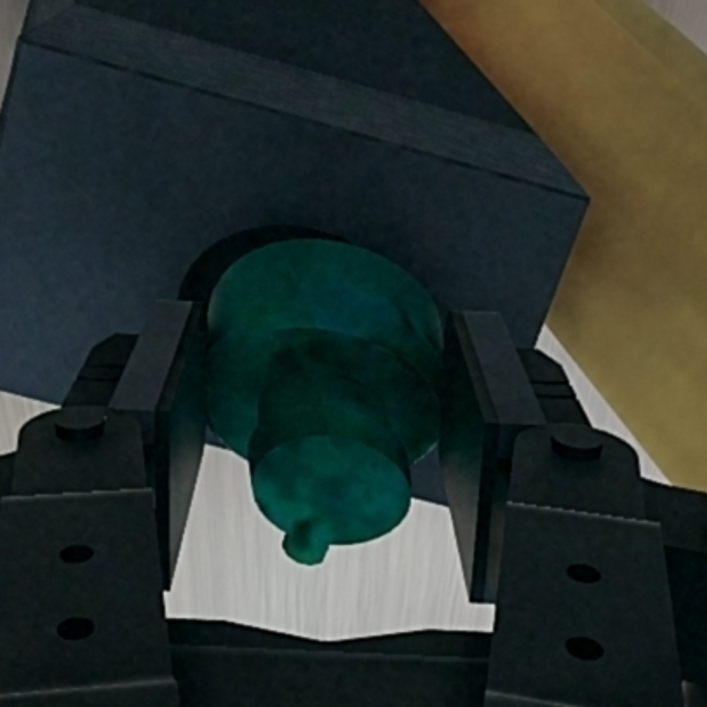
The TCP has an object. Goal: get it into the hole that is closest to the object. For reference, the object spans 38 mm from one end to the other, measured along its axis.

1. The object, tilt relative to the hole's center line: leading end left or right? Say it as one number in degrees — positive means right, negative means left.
-1
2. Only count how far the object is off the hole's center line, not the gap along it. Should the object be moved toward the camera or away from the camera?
away from the camera
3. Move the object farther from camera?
Yes
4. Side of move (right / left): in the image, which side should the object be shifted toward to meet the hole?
Left
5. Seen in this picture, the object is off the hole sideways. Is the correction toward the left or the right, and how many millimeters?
Toward the left, 4 mm
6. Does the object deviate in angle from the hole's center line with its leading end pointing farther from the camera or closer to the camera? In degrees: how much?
closer, 13°
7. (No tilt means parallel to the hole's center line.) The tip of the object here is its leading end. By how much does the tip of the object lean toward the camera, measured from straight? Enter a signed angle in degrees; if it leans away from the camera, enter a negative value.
13°
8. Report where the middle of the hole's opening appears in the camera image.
[297, 326]
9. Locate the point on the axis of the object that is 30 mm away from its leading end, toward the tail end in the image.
[329, 459]
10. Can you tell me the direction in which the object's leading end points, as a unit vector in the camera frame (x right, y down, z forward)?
[0.01, -0.52, 0.86]
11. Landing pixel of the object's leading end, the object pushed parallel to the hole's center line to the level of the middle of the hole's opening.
[325, 310]
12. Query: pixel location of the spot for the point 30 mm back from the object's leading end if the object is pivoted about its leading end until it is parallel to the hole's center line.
[327, 414]
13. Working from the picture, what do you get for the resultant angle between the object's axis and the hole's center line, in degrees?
13°
